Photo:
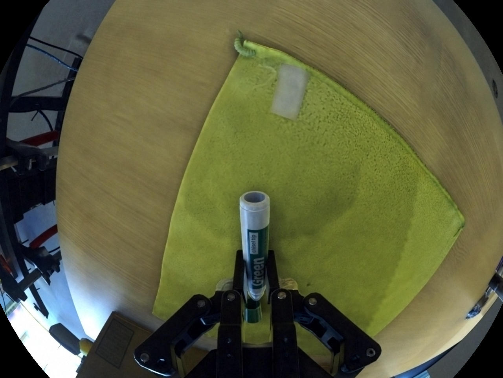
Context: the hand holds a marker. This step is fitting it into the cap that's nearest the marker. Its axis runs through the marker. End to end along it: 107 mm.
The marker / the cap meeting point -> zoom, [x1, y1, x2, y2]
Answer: [190, 230, 290, 330]
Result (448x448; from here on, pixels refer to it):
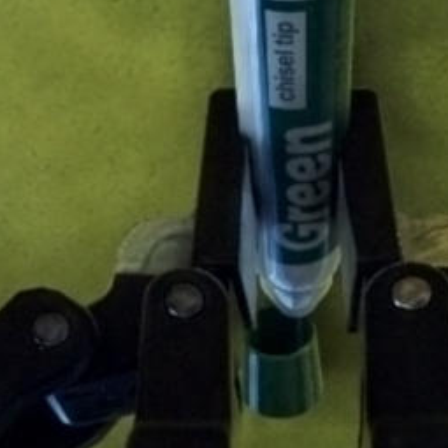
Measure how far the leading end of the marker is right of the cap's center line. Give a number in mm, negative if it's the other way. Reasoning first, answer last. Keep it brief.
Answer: Leading end at [296, 301], cap at [278, 330]
Gap along the axis ≈ 10.0 mm
Pushed straight in, it lands at [297, 329]
Its miss has a component of 19.1 px right
Scale that way ≈ 4.64 px/mm
Offset = 19.1 / 4.64 = 4.1 mm
Answer: 4.1
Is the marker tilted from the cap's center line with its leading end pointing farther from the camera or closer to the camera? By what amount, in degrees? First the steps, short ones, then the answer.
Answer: Leading end at [296, 301]
50 mm back along its center line: [294, 150]
If it were straight, that would be at [290, 118]
The difference has a component of 29.5 px closer to the camera
At about 3.53 px/mm, that's 29.5 / 3.53 = 8.4 mm
Its tail end leans asin(8.4 / 50) = 10° that way, so its leading end points farther from the camera
Answer: 10 degrees farther
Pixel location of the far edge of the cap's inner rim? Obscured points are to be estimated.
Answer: [277, 305]
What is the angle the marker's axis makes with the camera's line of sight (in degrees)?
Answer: 31
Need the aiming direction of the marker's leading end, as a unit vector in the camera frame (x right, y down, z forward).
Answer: [0.02, 0.89, 0.45]
